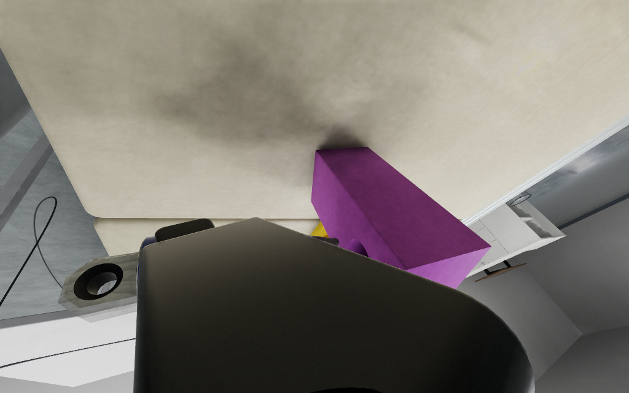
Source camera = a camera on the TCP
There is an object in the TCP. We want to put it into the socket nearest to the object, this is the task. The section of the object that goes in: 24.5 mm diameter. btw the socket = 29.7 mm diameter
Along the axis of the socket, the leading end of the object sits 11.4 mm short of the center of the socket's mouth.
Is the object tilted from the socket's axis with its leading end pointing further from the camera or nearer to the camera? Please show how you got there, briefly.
If it were straight, the object would be seen about 68° from end-on
It's seen about 60° from end-on
Its rear end leans 68 - 60 = 8° nearer to the camera, so its leading end points further from the camera
Final answer: Further

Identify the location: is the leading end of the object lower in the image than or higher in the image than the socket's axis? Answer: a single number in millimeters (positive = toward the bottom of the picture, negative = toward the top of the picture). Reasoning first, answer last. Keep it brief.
Leading end at (338,241), socket at (358,262)
Gap along the axis ≈ 11.4 mm
Pushed straight in, it lands at (354,238)
Its miss has a component of 24.4 px toward the top of the picture
Scale that way ≈ 1.61 px/mm
Offset = 24.4 / 1.61 = 15.2 mm
Final answer: -15.2

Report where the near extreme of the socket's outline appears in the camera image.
(370,261)

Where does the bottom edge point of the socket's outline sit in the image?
(365,286)

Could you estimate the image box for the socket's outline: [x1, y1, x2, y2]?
[348, 239, 371, 286]

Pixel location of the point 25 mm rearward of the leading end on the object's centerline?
(302,248)

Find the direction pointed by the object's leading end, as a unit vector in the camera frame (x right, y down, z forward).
[0.90, -0.07, 0.44]
